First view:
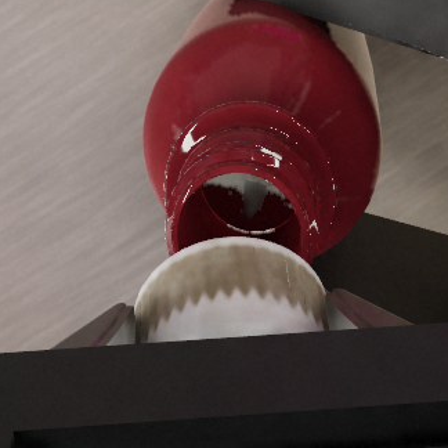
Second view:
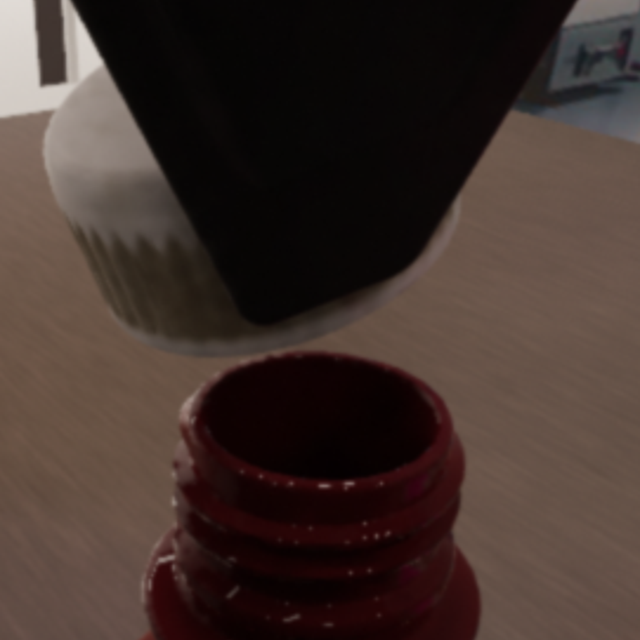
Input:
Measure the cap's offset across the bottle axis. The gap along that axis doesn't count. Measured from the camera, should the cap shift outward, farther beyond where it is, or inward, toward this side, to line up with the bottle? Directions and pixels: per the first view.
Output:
Inward
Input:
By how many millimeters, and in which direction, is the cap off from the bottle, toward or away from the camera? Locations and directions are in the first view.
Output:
4.3 mm away from the camera
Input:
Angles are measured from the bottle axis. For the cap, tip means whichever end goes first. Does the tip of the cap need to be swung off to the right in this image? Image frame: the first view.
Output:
Yes.
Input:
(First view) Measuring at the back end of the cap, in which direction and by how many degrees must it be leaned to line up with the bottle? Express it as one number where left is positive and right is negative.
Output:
+14°
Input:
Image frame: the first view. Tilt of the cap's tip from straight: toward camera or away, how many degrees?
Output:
Toward, 17°
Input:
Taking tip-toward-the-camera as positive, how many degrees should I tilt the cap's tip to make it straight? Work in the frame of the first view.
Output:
-17 degrees
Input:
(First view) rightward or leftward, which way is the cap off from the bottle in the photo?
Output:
rightward
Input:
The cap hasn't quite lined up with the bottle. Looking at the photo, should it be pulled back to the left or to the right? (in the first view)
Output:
It should be pulled back to the left.
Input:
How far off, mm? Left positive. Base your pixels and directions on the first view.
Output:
-1.4 mm
